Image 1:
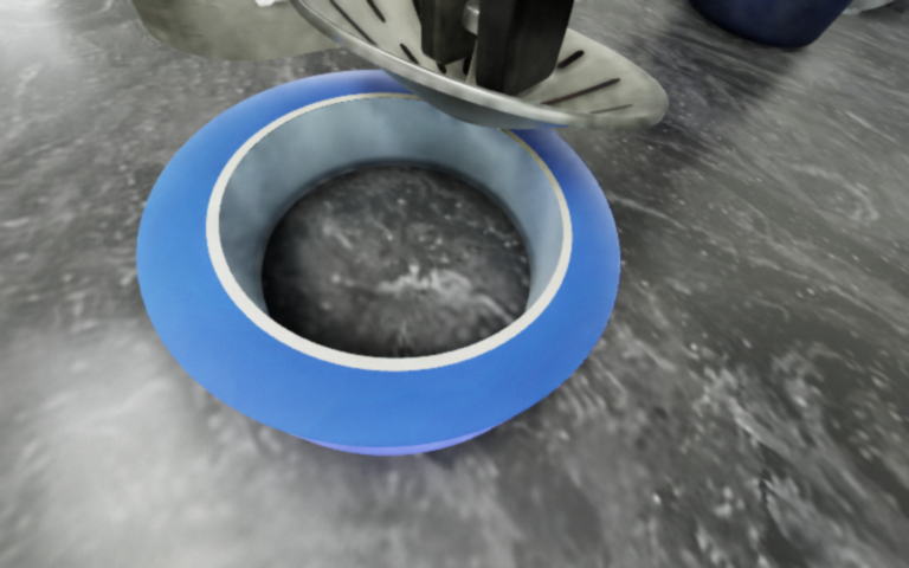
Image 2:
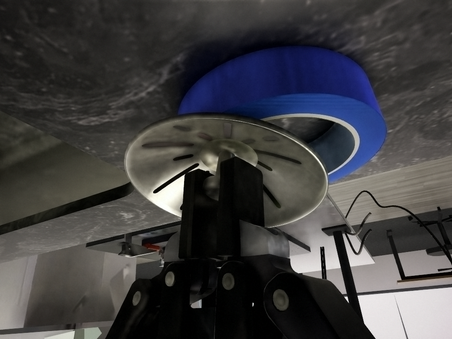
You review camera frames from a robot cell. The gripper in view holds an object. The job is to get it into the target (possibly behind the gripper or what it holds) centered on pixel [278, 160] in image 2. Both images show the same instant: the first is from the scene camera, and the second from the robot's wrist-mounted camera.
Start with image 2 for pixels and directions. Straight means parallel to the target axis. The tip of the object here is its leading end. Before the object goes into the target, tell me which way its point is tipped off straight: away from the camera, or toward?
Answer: Away
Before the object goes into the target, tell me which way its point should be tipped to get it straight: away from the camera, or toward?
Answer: Toward
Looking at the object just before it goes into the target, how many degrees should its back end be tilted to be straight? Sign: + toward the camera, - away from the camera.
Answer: -9°
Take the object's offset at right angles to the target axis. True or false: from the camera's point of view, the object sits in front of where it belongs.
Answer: True
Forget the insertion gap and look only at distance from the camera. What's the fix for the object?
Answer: Move it away from the camera.
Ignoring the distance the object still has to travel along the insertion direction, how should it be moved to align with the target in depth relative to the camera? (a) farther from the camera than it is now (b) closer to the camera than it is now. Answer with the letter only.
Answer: a
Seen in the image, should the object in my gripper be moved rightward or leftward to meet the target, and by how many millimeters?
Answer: Rightward, 24 mm
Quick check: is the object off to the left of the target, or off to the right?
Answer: It's off to the left.
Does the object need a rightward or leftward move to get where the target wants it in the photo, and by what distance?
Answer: Rightward, 24 mm
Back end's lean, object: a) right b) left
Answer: b
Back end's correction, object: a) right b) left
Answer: a
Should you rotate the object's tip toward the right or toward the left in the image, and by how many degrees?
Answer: Toward the left, 10°
